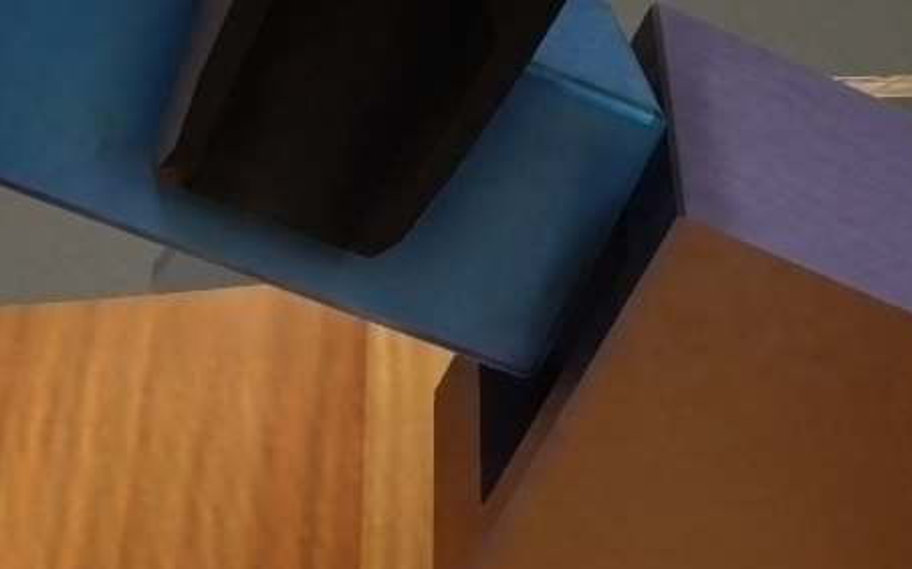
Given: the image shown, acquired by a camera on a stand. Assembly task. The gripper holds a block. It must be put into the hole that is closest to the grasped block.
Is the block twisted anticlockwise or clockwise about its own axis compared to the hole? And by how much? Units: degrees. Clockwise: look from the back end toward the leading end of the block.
7.1° anticlockwise
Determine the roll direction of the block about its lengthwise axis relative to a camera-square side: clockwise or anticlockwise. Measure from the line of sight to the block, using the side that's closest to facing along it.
clockwise
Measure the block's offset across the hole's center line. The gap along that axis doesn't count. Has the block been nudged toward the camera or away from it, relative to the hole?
Toward it
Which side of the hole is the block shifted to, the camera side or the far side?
The camera side, 4 mm.
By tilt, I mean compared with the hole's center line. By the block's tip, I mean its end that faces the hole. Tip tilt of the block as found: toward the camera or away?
As found, the tip is tilted 4.6° away from the camera.
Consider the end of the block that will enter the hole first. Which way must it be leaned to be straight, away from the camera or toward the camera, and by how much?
Toward the camera, 4.6°
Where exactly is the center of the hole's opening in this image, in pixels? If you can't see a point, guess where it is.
(549, 302)
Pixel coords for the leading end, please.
(578, 192)
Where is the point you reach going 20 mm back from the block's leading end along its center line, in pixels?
(388, 118)
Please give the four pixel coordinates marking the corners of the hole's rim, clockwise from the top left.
(616, 100), (631, 254), (481, 510), (478, 344)
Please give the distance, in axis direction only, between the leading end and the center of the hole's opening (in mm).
3
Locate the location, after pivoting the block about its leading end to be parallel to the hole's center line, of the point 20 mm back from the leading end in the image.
(387, 111)
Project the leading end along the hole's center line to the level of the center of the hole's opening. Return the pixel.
(604, 202)
